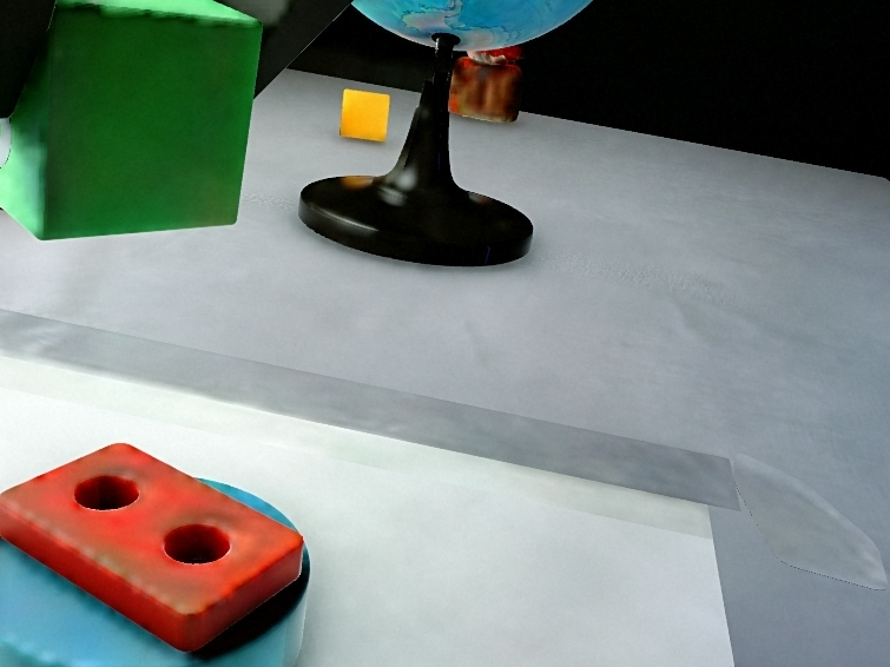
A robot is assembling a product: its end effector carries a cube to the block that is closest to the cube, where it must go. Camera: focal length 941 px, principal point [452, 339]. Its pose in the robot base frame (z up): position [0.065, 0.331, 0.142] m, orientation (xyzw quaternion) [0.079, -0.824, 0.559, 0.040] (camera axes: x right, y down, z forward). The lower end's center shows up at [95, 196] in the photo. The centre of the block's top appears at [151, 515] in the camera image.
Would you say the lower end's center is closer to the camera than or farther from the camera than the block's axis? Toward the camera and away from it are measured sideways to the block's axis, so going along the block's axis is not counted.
closer

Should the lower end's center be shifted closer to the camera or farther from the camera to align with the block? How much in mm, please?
1.4 mm farther

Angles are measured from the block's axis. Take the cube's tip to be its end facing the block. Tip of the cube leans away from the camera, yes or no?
Yes

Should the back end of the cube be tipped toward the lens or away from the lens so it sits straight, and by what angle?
Away from the lens, 4°

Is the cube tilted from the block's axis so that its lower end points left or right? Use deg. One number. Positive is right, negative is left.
-3

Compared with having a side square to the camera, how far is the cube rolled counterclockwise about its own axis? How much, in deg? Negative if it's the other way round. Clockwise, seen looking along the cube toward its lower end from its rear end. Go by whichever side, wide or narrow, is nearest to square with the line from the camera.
27

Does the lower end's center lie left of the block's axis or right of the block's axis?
left

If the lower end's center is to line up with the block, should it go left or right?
right

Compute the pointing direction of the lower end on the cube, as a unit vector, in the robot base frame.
[0.07, -0.04, -1.00]

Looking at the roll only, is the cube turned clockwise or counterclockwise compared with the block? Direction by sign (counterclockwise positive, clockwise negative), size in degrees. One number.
-13

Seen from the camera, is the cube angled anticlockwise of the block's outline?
No

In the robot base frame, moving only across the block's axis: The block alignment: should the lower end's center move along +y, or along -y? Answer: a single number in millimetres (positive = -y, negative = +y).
4.6

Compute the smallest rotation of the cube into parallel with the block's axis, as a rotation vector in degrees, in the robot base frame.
[2, 4, 0]
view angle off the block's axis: 56°
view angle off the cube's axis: 71°
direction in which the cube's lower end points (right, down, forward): [-0.22, 0.88, 0.41]
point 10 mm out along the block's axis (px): [153, 460]
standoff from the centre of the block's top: 51.5 mm
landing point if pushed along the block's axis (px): [91, 522]
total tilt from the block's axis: 5°
